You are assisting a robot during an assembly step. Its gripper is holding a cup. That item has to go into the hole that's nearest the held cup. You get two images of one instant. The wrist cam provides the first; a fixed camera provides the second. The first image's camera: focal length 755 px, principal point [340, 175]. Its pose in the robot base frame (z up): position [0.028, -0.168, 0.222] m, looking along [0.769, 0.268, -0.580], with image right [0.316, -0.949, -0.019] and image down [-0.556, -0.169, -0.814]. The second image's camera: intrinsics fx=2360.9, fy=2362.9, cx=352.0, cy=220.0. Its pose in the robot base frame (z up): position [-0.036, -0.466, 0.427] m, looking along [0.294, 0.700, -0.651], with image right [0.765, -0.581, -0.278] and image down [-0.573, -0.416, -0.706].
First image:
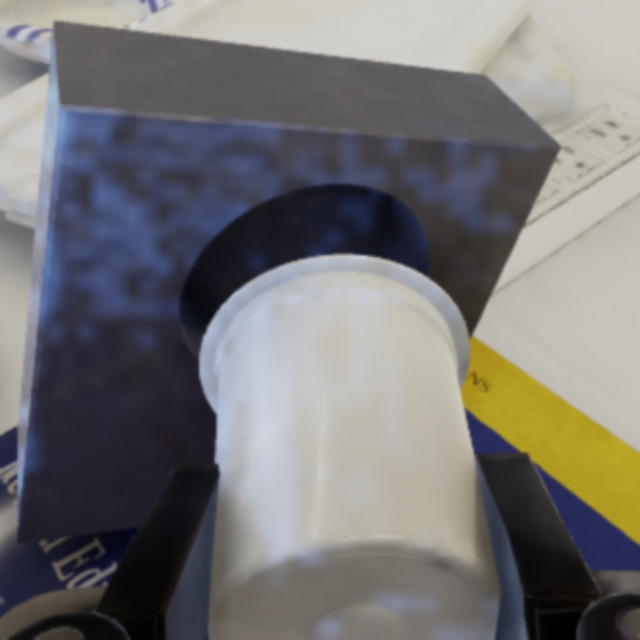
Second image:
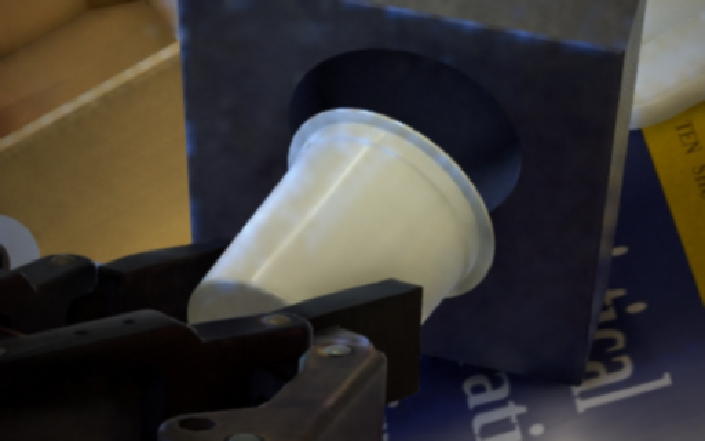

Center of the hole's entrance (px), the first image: [310, 293]
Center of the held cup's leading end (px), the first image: [335, 364]
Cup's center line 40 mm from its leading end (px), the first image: [353, 584]
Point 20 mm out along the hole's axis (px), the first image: [344, 372]
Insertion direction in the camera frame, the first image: [-0.32, -0.54, 0.77]
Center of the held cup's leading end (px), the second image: [390, 204]
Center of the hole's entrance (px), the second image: [403, 140]
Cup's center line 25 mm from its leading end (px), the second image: [326, 283]
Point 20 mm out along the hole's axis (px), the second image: [379, 209]
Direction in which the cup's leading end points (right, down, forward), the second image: [0.51, -0.62, 0.59]
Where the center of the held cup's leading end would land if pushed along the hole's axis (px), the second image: [408, 153]
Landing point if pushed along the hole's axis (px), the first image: [311, 307]
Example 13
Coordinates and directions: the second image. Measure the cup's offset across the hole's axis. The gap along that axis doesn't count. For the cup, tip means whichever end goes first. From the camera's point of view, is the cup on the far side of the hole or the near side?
The far side
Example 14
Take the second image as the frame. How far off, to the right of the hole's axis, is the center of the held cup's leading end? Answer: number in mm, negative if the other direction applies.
1.8
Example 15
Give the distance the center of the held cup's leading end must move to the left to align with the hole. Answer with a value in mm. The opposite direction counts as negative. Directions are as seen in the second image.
1.8
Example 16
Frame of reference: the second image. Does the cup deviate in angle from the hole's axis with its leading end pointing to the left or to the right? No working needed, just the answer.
Right
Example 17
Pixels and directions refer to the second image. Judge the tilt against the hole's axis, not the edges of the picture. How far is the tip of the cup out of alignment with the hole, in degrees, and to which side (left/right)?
15 degrees, right
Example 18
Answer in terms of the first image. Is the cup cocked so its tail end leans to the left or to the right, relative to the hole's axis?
Left
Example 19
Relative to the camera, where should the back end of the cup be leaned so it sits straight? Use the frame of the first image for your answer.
Away from the camera
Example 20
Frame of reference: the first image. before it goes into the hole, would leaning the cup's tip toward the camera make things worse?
no
